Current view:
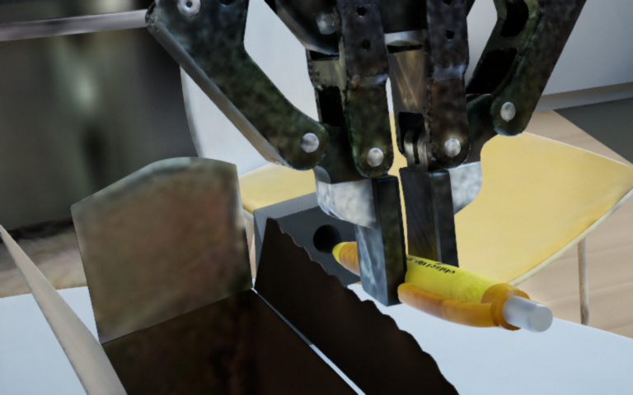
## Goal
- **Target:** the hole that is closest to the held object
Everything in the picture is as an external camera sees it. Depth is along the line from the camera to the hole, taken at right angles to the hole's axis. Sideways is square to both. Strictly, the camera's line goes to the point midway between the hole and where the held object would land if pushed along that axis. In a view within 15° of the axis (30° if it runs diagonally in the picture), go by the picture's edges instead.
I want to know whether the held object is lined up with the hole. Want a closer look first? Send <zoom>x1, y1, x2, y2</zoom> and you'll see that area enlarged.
<zoom>290, 200, 390, 300</zoom>
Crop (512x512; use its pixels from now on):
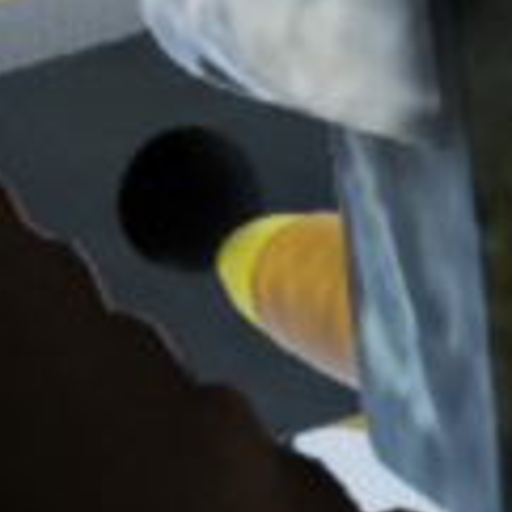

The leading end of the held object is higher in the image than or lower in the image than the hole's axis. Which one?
Lower

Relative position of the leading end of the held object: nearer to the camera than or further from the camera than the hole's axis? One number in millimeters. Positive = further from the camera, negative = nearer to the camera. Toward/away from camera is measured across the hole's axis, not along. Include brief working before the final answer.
Leading end at x=249, y=261, hole at x=190, y=200
Gap along the axis ≈ 9.7 mm
Pushed straight in, it lands at x=209, y=244
Its miss has a component of 34.6 px further from the camera
Scale that way ≈ 12.76 px/mm
Offset = 34.6 / 12.76 = 2.7 mm
Answer: 2.7

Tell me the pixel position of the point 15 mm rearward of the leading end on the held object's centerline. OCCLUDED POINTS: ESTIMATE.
x=319, y=284

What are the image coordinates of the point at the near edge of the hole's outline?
x=124, y=172

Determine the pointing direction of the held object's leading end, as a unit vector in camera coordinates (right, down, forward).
[-0.30, -0.05, 0.95]

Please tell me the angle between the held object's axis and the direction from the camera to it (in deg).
20°

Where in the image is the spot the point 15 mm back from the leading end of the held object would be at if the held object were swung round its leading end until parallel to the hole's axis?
x=316, y=289
